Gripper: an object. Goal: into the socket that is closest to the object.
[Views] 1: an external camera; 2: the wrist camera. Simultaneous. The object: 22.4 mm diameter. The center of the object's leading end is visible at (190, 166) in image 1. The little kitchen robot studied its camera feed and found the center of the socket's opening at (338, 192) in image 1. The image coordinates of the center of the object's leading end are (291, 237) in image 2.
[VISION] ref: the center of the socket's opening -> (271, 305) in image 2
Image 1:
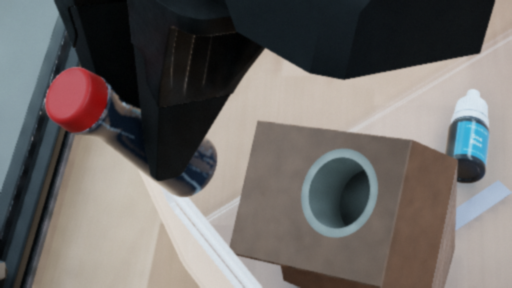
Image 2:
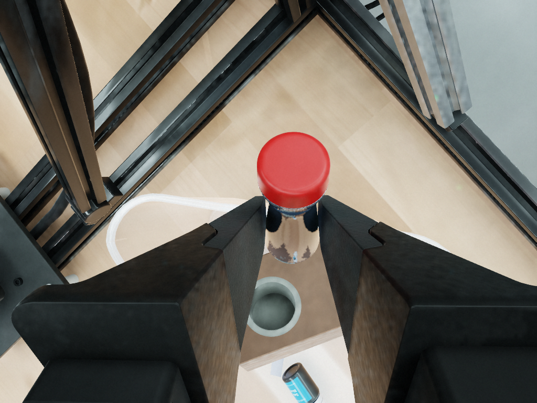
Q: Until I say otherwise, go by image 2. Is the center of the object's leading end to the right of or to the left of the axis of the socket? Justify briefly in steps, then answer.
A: Leading end at (291, 237), socket at (271, 305)
Gap along the axis ≈ 67.1 mm
Pushed straight in, it lands at (293, 287)
Its miss has a component of 24.4 px to the right
Scale that way ≈ 1.73 px/mm
Offset = 24.4 / 1.73 = 14.1 mm
Answer: right

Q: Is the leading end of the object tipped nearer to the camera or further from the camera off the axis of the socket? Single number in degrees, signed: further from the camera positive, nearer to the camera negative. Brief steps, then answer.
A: If it were straight, the object would be seen about 26° from end-on
It's seen about 17° from end-on
Its tail end leans 26 - 17 = 9° nearer to the camera, so its leading end points further from the camera
Answer: 9

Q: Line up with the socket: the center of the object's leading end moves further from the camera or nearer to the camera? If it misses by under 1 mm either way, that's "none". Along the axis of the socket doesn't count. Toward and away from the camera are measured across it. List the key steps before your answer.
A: Image 2: leading end at (291, 237), socket at (271, 305)
Image 1: leading end at (190, 166), socket at (338, 192)
Let g be the gap along the axis, d the offset away from image 2's camera, and s the offset to the right in image 2
s ≈ 14.1 mm
In image 2 it looks 23.6 mm out along the axis: 0.26 g + 0.96 d - 0.13 s = 23.6
In image 1 it looks 49.7 mm out along the axis: 0.56 g + 0.07 d + 0.83 s = 49.7
Solving: g = 66.8 mm, d = 8.4 mm
Answer: nearer
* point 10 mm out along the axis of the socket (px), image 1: (324, 187)
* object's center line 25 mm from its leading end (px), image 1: (145, 139)
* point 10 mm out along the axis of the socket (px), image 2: (270, 300)
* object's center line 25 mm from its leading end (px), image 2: (292, 216)
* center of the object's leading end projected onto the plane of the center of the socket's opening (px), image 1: (302, 200)

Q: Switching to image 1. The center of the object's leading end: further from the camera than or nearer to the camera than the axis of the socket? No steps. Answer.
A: further
